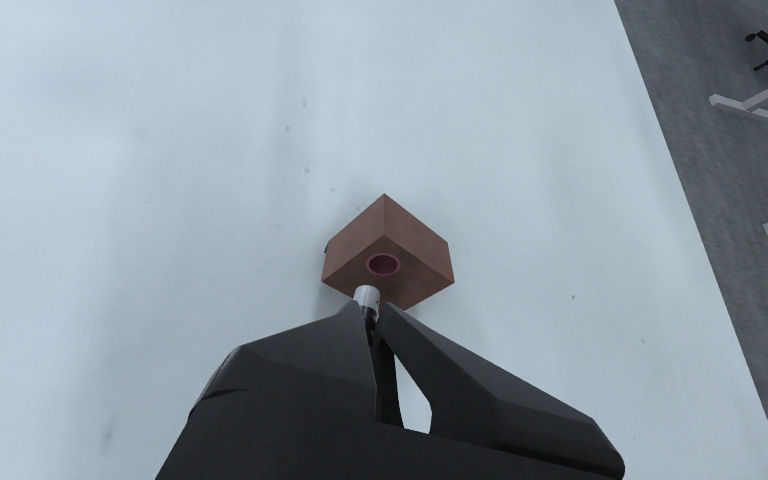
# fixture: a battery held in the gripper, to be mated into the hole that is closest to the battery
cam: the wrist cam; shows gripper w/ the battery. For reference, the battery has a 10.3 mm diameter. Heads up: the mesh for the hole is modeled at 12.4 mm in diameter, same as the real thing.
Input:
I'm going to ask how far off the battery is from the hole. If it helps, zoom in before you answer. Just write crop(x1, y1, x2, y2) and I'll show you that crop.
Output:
crop(320, 240, 430, 350)
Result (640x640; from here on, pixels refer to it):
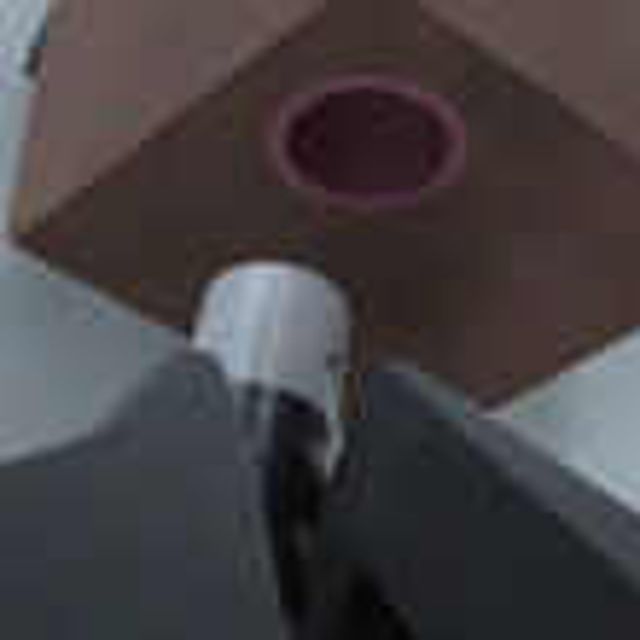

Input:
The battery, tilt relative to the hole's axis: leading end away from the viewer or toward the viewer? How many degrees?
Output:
0°

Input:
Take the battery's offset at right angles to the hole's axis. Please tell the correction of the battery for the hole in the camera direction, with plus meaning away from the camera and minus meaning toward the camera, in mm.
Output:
-1.5 mm

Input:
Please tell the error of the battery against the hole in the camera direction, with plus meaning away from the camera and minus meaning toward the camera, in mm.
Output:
+1.5 mm

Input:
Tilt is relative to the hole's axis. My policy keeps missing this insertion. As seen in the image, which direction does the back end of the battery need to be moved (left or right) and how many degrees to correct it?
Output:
Right, 6 degrees

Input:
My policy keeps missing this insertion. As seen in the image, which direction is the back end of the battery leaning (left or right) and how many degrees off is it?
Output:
Left, 6 degrees

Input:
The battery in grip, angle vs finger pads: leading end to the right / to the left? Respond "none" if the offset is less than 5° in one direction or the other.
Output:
none

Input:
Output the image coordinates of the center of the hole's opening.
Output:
x=367, y=145

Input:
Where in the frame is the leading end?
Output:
x=280, y=297

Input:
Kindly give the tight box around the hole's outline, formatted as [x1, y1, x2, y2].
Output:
[284, 88, 451, 198]

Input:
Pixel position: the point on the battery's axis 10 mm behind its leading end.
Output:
x=257, y=419

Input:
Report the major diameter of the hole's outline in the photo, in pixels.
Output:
167

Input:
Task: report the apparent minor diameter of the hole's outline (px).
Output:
110

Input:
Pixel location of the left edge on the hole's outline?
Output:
x=284, y=141

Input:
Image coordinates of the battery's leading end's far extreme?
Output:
x=279, y=341

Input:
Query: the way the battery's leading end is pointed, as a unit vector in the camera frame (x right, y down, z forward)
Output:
[0.11, -0.69, 0.72]

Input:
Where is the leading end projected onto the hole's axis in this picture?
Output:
x=364, y=287

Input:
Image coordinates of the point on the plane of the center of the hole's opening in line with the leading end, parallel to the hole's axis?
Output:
x=288, y=155

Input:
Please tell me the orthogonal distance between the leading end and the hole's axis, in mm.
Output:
6.1
